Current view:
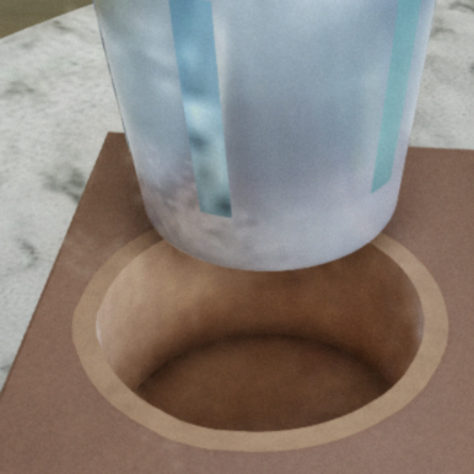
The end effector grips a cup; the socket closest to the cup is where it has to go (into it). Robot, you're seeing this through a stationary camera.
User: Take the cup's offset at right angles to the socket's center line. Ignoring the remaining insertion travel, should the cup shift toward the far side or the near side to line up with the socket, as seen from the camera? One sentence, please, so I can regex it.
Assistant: It should shift toward the near side.

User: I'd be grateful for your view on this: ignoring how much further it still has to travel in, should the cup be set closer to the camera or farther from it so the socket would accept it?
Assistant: closer

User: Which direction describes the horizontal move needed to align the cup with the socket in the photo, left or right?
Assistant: Left

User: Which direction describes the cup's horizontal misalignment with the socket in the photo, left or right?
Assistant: Right

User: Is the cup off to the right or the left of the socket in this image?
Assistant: The right
